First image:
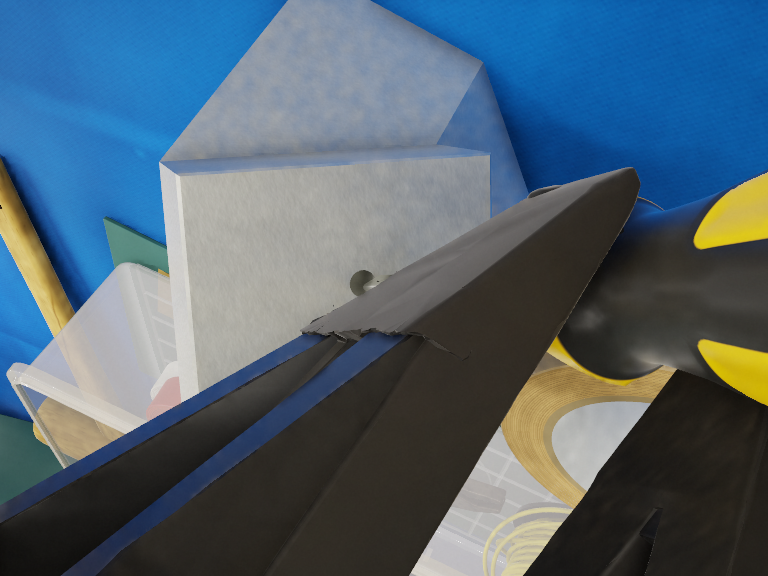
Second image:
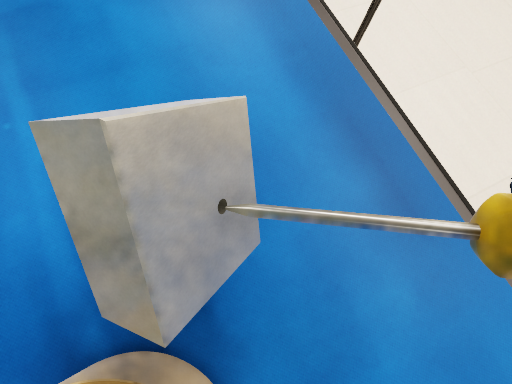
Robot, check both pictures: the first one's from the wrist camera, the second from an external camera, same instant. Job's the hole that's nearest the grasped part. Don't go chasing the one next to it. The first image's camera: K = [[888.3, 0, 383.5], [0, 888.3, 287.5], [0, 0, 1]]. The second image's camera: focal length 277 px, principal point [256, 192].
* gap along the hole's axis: 1.8 mm
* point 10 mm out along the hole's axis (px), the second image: [246, 209]
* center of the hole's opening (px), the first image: [362, 283]

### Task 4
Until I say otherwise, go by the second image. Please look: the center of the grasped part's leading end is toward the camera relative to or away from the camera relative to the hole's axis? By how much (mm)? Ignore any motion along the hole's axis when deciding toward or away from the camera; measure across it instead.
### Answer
0.3 mm toward
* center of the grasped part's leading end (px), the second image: [226, 207]
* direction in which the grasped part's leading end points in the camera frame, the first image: [-0.37, -0.01, 0.93]
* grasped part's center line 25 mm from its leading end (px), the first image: [416, 288]

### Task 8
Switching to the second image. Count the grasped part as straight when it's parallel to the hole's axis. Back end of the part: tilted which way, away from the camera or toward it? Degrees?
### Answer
Away from the camera, 11°

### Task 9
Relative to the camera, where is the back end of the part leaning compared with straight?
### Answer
Away from the camera
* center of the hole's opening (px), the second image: [222, 206]
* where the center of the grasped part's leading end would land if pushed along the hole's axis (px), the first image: [363, 285]
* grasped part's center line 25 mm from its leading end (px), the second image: [296, 214]

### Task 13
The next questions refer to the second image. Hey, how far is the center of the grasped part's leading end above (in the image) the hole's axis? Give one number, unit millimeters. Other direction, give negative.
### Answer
-0.3
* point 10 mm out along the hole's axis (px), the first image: [378, 293]

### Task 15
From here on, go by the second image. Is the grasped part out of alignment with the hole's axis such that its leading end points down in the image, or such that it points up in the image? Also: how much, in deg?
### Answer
2° down

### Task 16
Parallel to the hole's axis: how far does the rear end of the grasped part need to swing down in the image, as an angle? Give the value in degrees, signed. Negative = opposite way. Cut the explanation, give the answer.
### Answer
2
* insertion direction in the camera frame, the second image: [-0.88, -0.10, 0.47]
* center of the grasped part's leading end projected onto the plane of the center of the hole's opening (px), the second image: [221, 207]
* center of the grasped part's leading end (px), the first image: [366, 287]

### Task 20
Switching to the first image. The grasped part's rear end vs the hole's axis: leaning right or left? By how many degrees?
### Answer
3° right
